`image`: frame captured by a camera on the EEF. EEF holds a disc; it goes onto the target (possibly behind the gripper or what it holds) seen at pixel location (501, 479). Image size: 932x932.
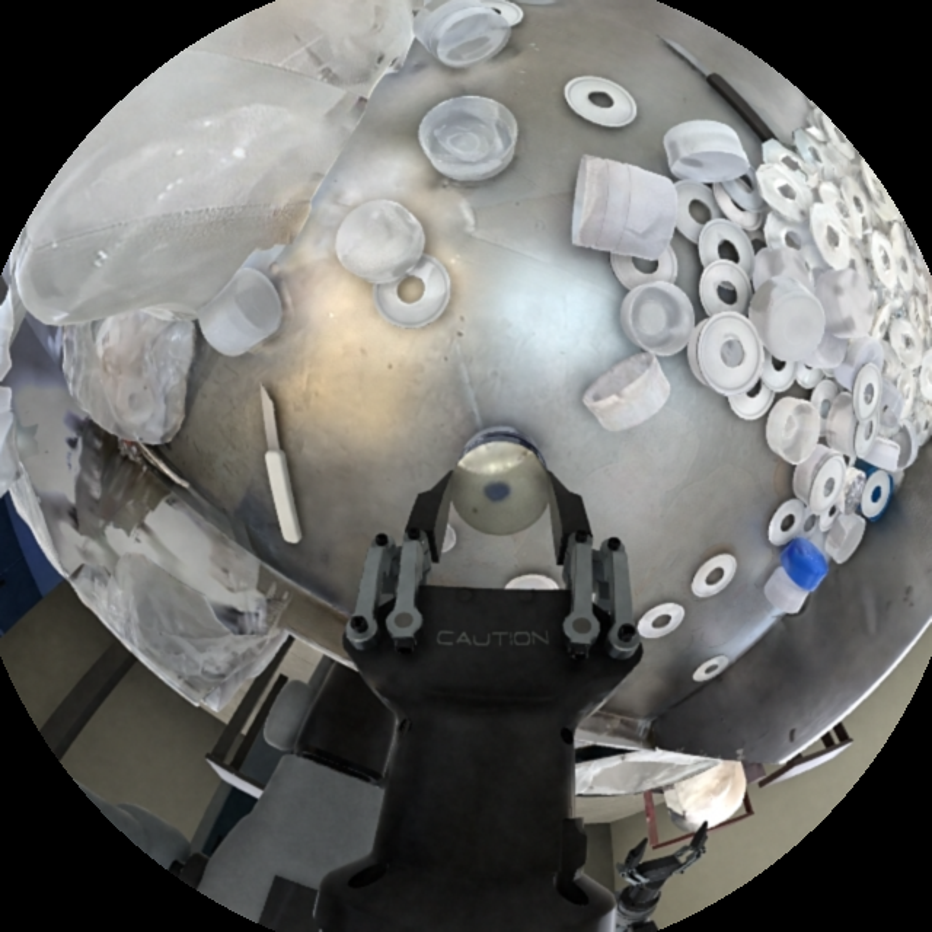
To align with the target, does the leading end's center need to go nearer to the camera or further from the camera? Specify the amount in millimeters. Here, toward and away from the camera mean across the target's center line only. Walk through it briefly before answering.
Leading end at [500, 490], target at [501, 479]
Gap along the axis ≈ 28.4 mm
Pushed straight on, it lands at [500, 471]
Its miss has a component of 8.6 px nearer to the camera
Scale that way ≈ 1.42 px/mm
Offset = 8.6 / 1.42 = 6.1 mm
Answer: 6.1 mm further
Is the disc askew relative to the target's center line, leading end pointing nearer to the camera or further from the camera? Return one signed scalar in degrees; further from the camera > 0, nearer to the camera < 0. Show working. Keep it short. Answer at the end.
If it were straight, the disc would be seen about 25° from end-on
It's seen about 22° from end-on
Its rear end leans 25 - 22 = 3° nearer to the camera, so its leading end points further from the camera
Answer: 3
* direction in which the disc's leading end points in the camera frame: [0.11, -0.31, 0.95]
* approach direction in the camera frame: [0.10, -0.36, 0.93]
